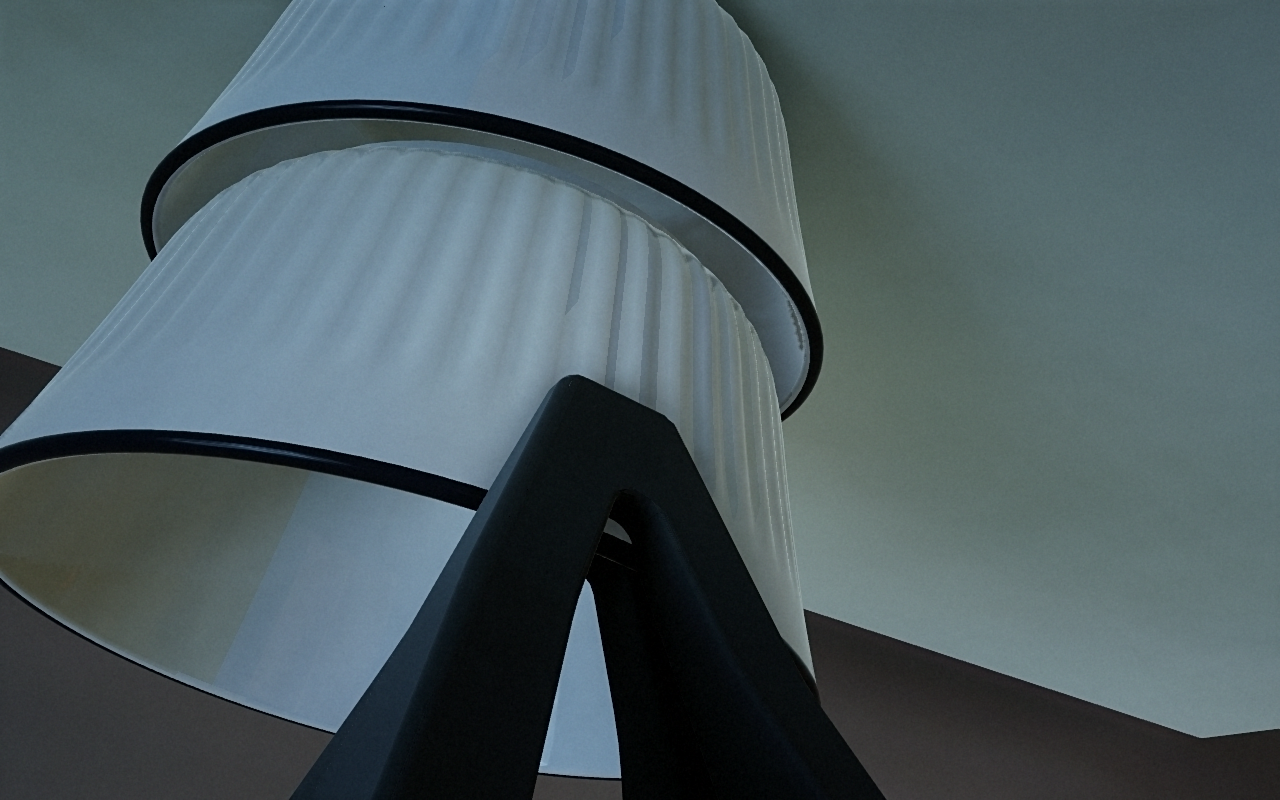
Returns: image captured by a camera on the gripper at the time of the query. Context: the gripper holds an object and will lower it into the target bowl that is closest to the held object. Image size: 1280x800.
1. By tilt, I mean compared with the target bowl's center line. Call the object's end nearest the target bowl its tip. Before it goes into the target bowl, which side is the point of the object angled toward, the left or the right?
It's angled toward the right.
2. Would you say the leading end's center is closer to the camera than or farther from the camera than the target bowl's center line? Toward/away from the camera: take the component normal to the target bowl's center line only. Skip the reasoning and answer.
closer
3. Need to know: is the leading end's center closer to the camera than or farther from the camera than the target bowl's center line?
closer
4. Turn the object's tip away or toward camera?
toward
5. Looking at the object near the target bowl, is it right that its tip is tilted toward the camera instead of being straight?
No
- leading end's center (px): [494, 296]
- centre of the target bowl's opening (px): [483, 326]
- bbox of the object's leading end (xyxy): [265, 137, 725, 415]
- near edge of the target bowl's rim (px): [527, 144]
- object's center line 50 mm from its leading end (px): [407, 597]
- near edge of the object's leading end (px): [530, 154]
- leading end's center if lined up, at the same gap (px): [479, 344]
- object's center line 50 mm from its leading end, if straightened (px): [419, 607]
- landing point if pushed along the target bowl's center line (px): [499, 277]
